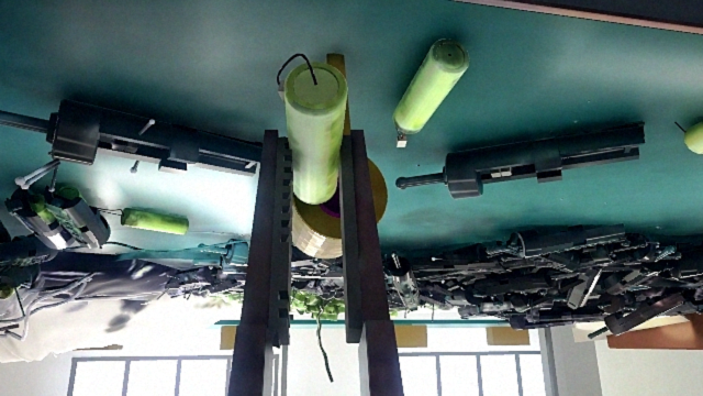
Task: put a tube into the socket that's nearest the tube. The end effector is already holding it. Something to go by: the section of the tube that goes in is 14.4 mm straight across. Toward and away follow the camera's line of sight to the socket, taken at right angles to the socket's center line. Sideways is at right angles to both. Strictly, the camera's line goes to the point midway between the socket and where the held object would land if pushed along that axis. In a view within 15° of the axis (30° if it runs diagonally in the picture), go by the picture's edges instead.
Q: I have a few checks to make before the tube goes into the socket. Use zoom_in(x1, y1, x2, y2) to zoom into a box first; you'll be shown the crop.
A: zoom_in(230, 90, 400, 260)
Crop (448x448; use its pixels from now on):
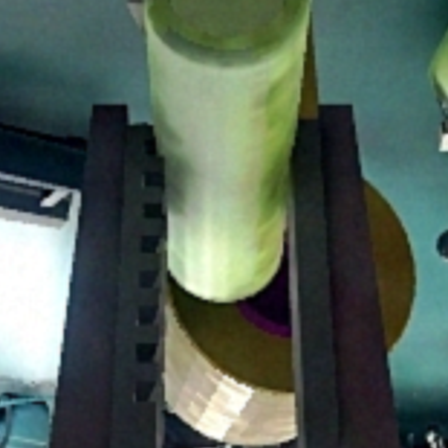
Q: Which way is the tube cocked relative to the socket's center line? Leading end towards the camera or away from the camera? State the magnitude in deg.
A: 5° towards
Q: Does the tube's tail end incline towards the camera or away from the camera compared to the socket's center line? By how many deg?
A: 5° away
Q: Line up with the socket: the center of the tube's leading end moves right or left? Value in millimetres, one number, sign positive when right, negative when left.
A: 8.9
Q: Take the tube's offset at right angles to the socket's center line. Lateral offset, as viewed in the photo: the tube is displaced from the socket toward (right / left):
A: Left
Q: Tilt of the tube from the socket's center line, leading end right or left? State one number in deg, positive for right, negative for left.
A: 9
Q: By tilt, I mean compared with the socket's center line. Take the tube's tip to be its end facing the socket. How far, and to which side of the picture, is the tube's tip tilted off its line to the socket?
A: 9° to the right
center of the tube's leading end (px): [223, 251]
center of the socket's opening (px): [293, 268]
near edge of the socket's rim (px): [269, 320]
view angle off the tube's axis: 26°
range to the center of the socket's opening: 16.0 cm
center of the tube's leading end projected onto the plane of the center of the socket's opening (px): [219, 262]
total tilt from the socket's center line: 10°
